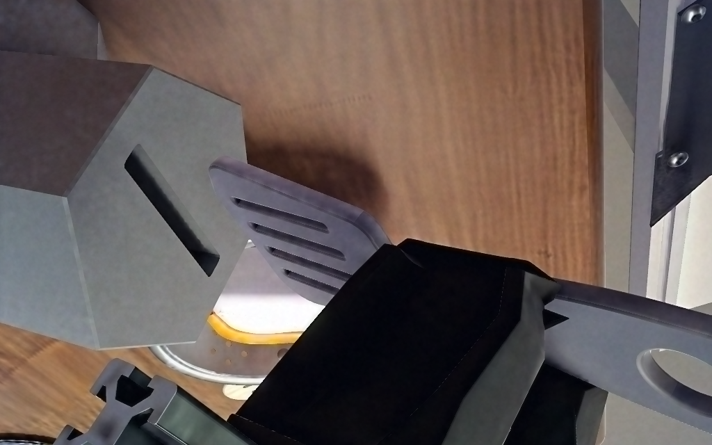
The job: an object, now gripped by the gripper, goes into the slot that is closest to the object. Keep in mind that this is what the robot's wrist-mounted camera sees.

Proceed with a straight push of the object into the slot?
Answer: Not yet. Tilt the object's back end 5 deg up in the image and 17 deg away from the camera, pivoting on its leading end. Turn it 4 deg counterclockwise, as seen from its back end. Shift the object 8.5 mm away from the camera. Then push it straight in.
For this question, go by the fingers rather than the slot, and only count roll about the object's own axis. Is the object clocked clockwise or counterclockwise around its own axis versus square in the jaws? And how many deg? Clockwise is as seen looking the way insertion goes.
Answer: clockwise, 6 deg
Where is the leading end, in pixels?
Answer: (245, 226)
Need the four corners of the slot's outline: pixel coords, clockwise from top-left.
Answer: (138, 141), (221, 256), (209, 278), (122, 165)
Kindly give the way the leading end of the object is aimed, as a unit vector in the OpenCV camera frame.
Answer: [-0.72, -0.20, 0.66]
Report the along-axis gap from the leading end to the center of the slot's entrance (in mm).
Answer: 22.8 mm
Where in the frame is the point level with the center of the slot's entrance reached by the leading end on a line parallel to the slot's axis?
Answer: (152, 208)
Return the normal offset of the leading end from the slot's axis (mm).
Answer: 8.5 mm
